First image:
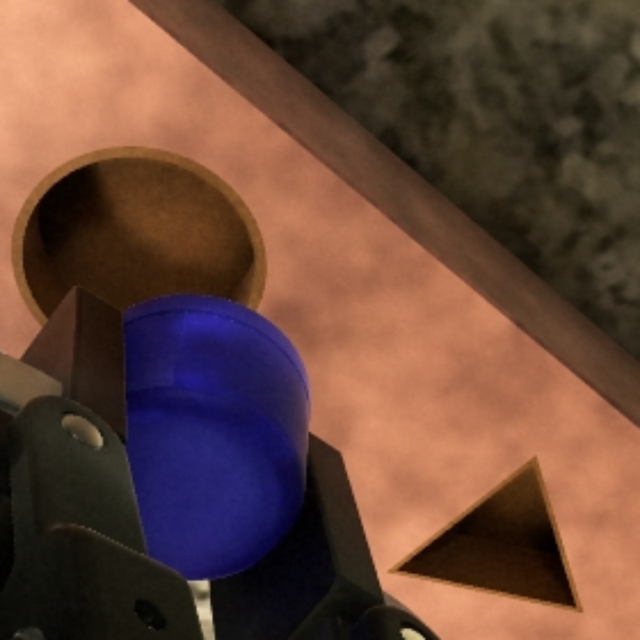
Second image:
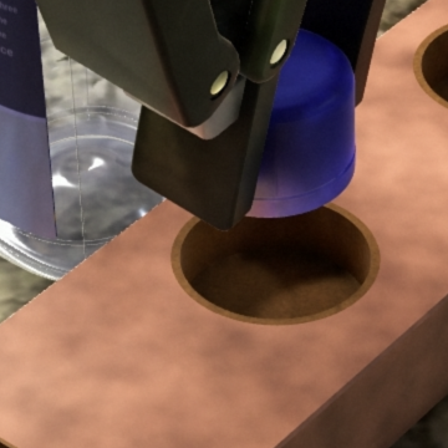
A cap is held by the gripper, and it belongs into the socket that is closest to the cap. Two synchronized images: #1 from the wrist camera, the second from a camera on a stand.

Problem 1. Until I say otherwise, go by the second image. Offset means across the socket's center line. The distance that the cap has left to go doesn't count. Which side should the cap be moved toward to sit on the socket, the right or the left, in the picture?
right
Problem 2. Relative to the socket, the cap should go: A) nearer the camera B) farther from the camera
B
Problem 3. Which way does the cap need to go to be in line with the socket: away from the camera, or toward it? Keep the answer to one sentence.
It needs to go away from the camera.
